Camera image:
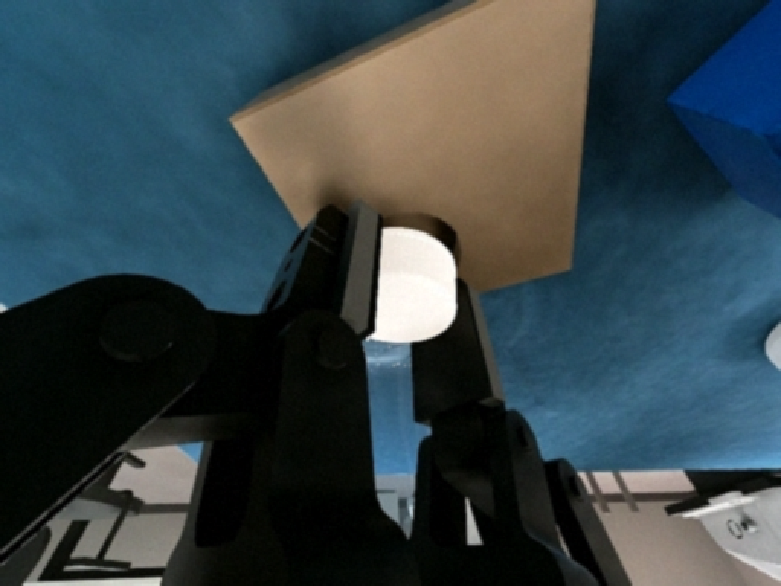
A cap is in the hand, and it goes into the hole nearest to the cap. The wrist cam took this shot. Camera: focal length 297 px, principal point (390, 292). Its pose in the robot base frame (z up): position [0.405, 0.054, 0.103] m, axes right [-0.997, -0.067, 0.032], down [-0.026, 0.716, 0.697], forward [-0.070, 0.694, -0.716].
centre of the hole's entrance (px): (408, 259)
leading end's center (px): (398, 271)
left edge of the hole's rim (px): (356, 265)
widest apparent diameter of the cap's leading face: 113 px
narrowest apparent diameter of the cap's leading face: 77 px
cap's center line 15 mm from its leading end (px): (394, 315)
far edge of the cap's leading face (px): (403, 304)
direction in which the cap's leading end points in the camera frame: [0.08, -0.78, 0.62]
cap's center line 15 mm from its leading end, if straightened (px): (401, 310)
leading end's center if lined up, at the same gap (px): (410, 279)
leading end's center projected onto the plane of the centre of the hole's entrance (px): (396, 252)
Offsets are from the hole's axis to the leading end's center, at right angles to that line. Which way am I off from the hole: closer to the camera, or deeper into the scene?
Closer to the camera.
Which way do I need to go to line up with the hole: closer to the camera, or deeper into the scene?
Deeper into the scene.
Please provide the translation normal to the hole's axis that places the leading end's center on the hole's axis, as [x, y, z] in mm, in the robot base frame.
[-4.0, 2.8, 0.0]
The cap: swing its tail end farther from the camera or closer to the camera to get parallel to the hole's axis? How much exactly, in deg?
closer, 7 degrees
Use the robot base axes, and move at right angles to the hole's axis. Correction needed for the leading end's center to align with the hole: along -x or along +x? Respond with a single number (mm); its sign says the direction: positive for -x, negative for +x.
4.0
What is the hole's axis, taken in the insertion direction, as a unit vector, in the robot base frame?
[0.00, 0.00, -1.00]
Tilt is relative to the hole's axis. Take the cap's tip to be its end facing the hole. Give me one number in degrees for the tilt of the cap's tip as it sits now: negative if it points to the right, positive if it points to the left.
-7°
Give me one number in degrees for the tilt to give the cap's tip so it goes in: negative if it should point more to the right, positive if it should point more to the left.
+7°
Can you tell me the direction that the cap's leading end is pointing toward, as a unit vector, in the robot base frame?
[-0.10, -0.13, -0.99]
